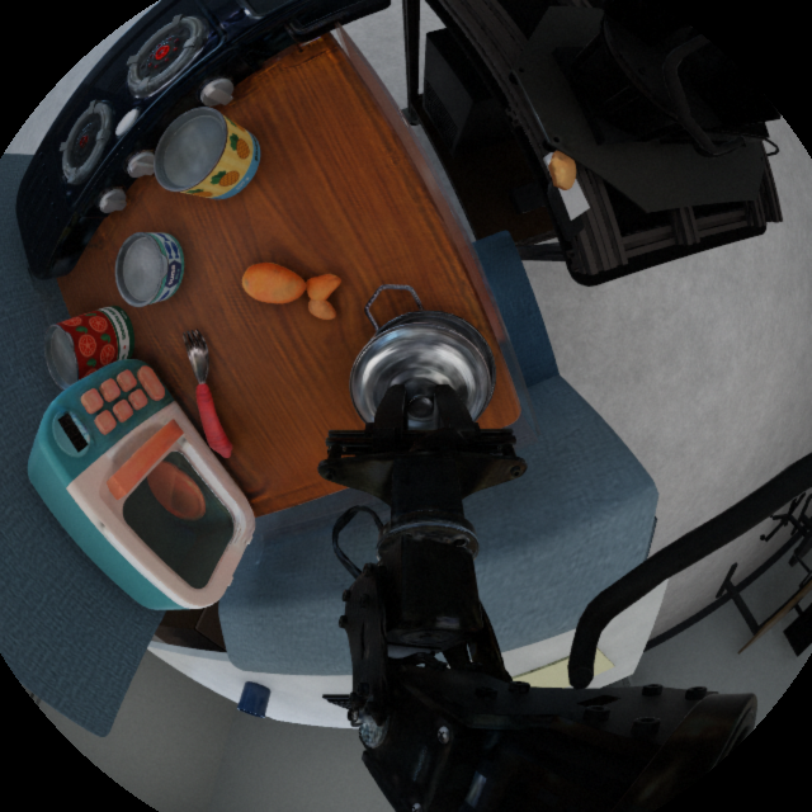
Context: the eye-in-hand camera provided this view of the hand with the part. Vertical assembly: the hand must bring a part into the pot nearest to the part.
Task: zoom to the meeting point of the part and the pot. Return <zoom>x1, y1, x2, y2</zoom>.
<zoom>300, 280, 560, 540</zoom>
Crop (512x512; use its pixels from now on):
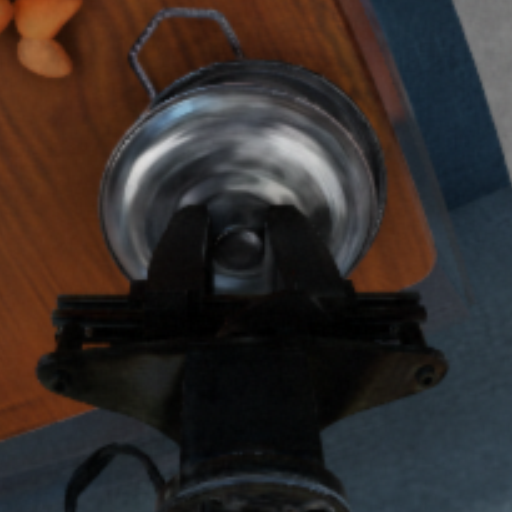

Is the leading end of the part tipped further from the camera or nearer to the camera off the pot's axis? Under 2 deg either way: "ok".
nearer

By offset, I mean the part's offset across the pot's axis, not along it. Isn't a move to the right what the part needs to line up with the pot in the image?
Yes

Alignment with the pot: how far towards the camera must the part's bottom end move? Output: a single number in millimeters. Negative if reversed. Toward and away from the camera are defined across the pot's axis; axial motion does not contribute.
0.8

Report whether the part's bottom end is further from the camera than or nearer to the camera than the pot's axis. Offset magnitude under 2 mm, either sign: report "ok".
ok

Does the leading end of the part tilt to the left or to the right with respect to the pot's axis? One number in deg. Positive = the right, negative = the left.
1

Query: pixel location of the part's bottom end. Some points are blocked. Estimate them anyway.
(239, 213)

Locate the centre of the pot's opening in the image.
(253, 195)

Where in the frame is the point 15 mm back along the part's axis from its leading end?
(240, 236)

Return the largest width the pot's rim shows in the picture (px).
261 px

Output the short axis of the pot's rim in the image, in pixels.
245 px

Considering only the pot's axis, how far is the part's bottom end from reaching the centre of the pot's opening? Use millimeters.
Hard to tell at this size: about 4 to 29 mm. A closer look would settle it.

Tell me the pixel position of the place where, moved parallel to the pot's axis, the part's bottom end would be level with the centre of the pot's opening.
(239, 198)

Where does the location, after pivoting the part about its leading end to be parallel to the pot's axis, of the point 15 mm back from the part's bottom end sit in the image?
(240, 230)
